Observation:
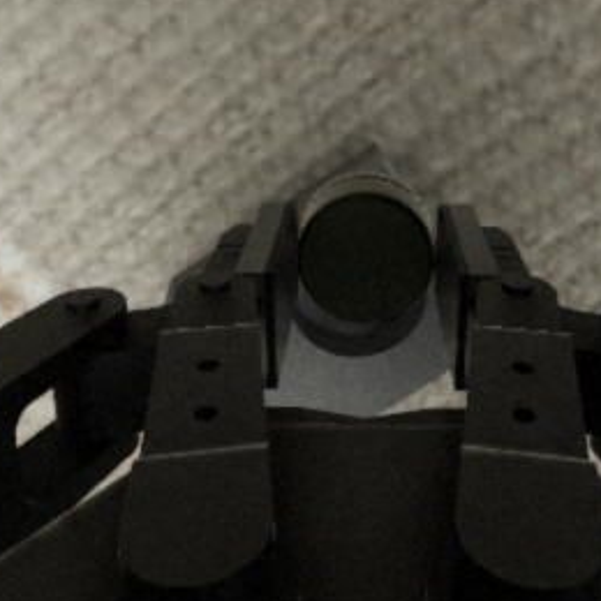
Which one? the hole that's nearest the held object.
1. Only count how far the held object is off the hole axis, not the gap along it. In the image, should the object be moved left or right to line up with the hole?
Left
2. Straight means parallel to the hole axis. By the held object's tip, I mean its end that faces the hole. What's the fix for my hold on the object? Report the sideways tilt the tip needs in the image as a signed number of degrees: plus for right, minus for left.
-5°
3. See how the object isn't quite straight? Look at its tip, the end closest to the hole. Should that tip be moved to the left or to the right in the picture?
Left
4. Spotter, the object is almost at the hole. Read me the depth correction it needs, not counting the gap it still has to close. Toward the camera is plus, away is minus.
-21.6 mm
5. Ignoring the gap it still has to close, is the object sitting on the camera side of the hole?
Yes
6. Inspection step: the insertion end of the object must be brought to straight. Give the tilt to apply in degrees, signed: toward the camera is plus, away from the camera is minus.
8°
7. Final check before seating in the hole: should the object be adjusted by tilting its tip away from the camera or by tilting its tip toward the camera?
It should be adjusted by tilting its tip 8° toward the camera.
